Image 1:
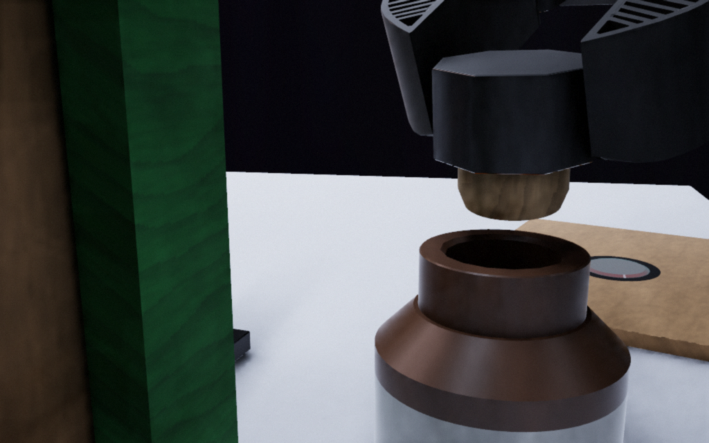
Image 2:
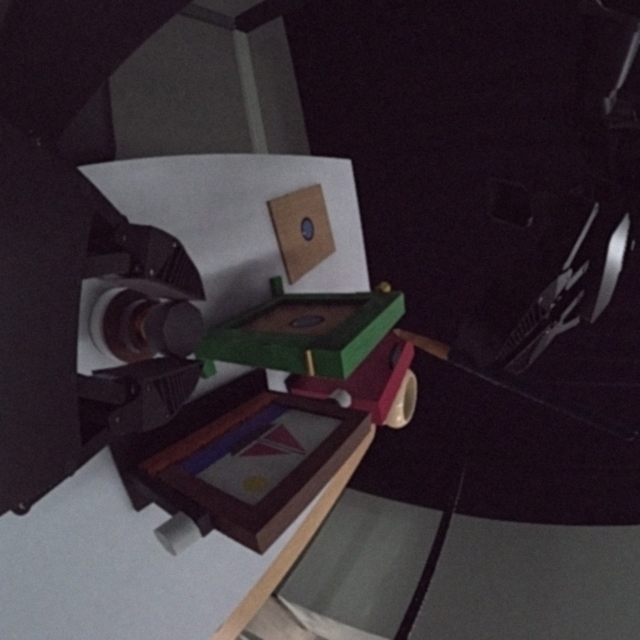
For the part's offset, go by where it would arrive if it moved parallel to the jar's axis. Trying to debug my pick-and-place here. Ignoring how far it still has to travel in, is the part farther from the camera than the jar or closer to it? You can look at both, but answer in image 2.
Closer
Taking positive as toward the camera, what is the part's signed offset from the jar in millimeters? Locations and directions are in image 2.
+3 mm
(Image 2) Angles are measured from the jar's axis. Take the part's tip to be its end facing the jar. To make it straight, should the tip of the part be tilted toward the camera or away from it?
The tip should be tilted 7° away from the camera.
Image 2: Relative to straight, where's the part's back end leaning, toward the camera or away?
It's leaning away from the camera.
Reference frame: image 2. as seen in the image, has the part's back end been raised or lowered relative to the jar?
it's been raised.
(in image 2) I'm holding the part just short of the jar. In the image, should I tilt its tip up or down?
Up
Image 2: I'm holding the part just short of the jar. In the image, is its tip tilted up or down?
Down
